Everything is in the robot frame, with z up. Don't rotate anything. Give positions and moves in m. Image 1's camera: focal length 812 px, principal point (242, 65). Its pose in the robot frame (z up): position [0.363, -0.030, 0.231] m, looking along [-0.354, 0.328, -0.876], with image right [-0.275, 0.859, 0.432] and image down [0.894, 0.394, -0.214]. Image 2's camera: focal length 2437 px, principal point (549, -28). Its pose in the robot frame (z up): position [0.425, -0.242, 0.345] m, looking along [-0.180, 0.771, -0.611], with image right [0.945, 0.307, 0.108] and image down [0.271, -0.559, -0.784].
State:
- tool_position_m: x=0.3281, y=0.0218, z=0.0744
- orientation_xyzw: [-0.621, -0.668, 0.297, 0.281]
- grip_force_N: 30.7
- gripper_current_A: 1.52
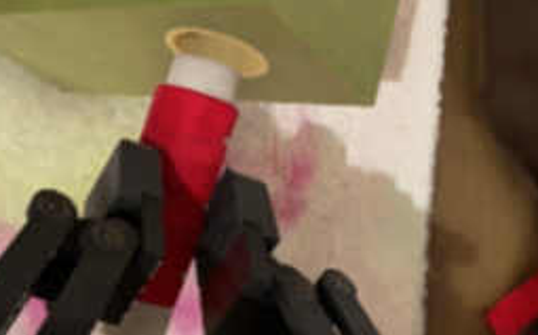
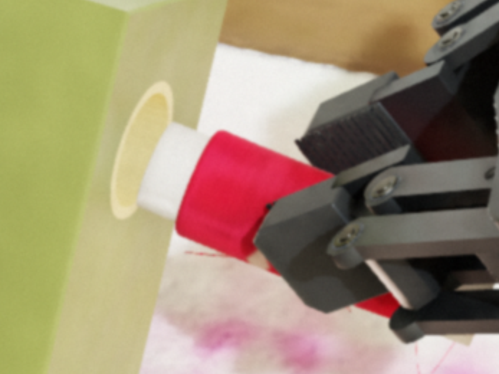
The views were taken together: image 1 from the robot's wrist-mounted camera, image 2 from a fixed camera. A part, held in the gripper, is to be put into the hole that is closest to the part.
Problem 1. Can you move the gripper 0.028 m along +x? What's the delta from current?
x=0.0280, y=0.0000, z=0.0000
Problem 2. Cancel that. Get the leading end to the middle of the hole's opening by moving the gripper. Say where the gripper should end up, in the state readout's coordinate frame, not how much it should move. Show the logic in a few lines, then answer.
Now at x=0.3281, y=0.0218, z=0.0744
Move by x=-0.0022, y=0.0002, z=0.0019
x: 0.3281 - 0.0022 = 0.3259
y: 0.0218 + 0.0002 = 0.0220
z: 0.0744 + 0.0019 = 0.0763
Final answer: x=0.3259, y=0.0220, z=0.0763
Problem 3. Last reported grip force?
30.7 N
